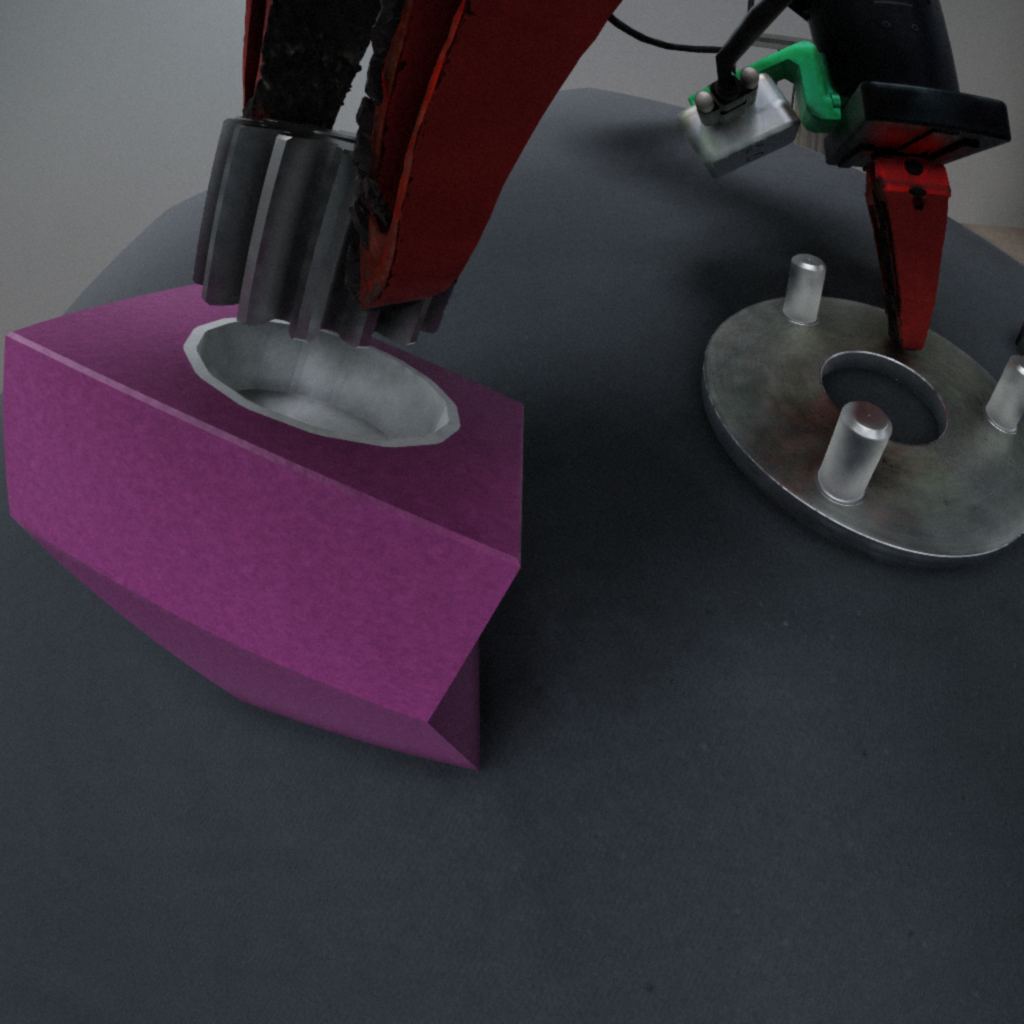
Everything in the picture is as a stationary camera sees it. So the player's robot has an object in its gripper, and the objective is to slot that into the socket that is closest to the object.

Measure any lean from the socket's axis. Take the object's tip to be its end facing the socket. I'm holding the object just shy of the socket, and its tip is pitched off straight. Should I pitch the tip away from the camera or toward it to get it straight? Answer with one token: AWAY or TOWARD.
TOWARD

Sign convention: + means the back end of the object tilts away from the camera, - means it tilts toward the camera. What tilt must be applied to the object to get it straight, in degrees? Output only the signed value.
+8.7

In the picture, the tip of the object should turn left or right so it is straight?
left

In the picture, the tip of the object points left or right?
right
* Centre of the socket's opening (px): (326, 369)
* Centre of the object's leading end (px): (319, 290)
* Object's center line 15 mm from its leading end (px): (343, 204)
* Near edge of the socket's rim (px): (314, 426)
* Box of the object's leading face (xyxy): [194, 249, 438, 349]
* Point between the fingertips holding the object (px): (337, 251)
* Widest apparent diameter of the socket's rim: 260 px
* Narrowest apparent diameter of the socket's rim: 92 px
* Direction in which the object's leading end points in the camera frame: [-0.38, 0.72, 0.58]
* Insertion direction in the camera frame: [-0.43, 0.79, 0.43]
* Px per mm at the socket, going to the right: 5.7
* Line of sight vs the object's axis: 70.1°
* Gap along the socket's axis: 12.5 mm
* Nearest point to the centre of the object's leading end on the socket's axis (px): (351, 302)
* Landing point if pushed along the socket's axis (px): (296, 357)
